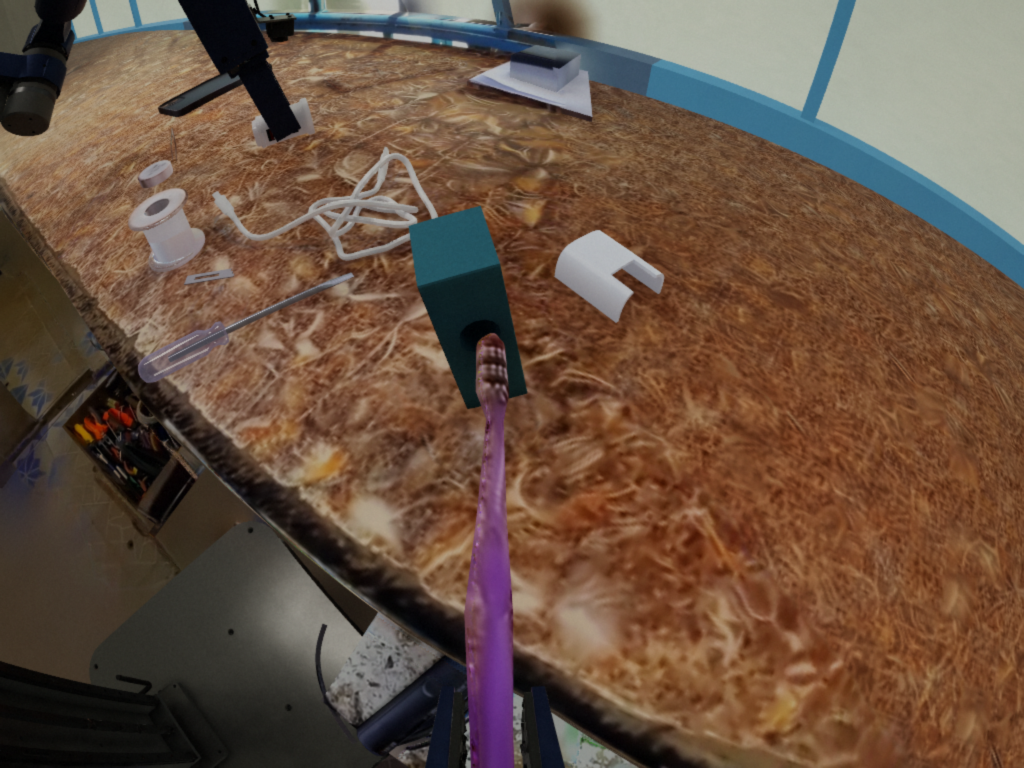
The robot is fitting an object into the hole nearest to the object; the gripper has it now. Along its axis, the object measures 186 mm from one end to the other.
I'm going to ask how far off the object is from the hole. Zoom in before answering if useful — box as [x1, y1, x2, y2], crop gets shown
[390, 250, 570, 430]
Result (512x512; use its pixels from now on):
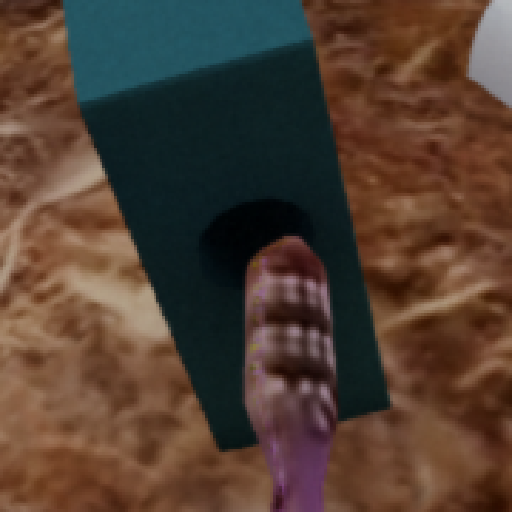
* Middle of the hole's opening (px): (253, 245)
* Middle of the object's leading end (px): (287, 252)
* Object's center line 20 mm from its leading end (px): (286, 366)
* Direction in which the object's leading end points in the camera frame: [-0.02, -0.83, 0.56]
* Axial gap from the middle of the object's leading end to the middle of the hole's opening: 4 mm
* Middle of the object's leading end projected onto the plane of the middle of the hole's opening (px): (281, 230)
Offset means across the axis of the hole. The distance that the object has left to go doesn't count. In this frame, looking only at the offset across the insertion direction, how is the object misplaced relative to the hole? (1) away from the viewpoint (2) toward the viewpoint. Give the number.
2
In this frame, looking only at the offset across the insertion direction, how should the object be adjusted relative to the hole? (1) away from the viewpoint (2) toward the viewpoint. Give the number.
1
